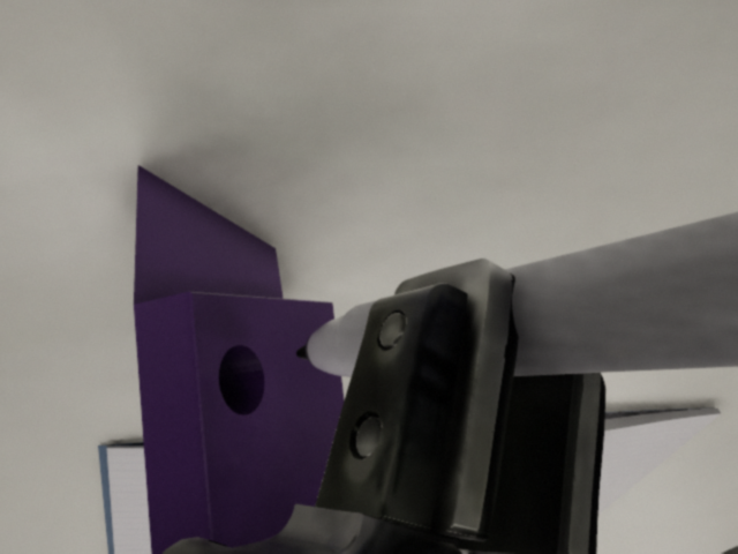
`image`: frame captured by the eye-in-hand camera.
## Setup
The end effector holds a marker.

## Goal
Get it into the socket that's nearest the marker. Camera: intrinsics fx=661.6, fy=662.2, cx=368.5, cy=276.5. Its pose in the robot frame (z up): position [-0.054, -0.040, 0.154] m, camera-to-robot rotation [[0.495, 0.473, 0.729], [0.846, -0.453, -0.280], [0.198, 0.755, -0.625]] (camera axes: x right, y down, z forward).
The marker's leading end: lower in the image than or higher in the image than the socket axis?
higher

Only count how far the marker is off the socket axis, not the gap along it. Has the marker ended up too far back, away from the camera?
Yes

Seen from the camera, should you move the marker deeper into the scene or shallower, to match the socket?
Shallower
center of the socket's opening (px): (242, 379)

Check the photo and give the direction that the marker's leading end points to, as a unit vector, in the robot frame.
[0.37, -0.79, -0.49]

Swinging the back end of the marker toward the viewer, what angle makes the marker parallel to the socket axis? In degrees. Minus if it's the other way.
-25

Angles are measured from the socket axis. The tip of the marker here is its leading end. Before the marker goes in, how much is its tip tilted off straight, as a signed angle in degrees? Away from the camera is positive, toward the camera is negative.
+25°
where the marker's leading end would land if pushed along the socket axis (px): (258, 359)
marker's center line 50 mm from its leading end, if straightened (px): (504, 320)
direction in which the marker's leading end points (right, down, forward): [-0.58, 0.16, 0.80]

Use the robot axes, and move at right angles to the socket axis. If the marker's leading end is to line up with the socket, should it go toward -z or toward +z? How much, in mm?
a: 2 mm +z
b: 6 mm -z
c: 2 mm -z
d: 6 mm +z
d
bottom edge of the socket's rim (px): (247, 414)
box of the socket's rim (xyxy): [218, 345, 264, 414]

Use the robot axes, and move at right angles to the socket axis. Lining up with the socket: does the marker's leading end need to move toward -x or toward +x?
-x

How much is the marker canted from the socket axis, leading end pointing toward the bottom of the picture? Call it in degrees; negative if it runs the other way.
-1

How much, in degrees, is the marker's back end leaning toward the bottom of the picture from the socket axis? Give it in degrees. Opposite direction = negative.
1
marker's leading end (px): (301, 352)

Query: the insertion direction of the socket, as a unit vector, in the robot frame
[0.00, -0.95, -0.32]
